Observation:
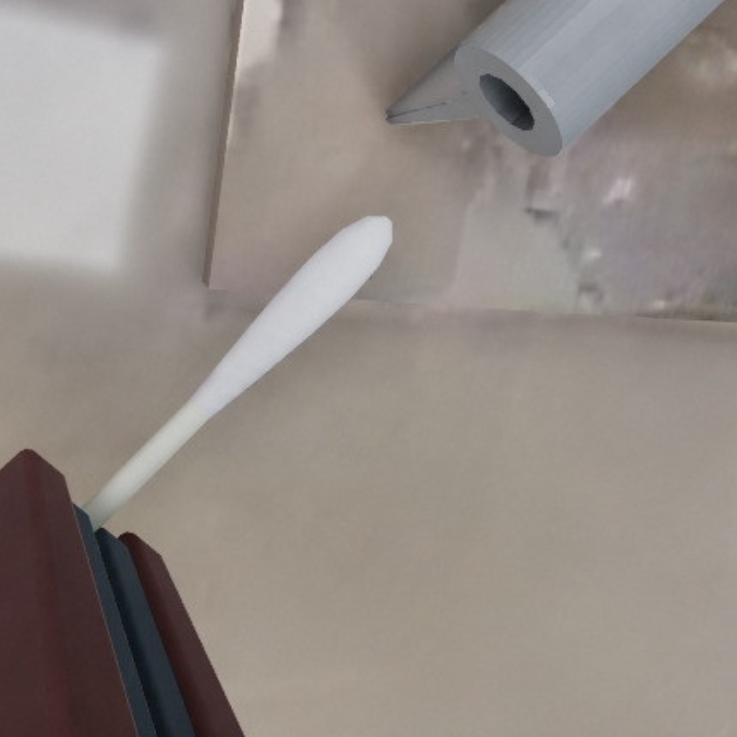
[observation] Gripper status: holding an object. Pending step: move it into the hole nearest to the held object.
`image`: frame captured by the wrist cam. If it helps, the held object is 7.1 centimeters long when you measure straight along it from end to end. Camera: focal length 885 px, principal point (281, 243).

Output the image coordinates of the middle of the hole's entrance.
(506, 102)
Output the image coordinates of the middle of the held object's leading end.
(388, 220)
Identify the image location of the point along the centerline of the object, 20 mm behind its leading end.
(221, 387)
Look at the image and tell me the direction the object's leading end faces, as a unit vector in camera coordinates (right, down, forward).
[0.70, -0.69, 0.15]
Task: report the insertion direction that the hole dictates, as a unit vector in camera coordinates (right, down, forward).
[0.73, -0.67, 0.08]
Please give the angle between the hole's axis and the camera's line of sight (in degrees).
69
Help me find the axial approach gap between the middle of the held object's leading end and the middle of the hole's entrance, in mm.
14
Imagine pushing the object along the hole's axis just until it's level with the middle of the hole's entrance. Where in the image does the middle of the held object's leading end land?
(503, 113)
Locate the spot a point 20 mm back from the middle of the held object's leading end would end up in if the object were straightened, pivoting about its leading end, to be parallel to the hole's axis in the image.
(215, 380)
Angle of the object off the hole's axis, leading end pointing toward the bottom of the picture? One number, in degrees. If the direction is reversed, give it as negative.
-2
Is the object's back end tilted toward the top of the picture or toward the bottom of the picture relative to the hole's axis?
Down
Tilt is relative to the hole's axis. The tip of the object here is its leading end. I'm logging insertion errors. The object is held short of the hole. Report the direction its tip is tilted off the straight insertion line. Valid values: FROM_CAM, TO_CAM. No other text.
FROM_CAM
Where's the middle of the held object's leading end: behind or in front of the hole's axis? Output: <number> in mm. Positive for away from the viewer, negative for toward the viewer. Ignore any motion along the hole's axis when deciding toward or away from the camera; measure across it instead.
2
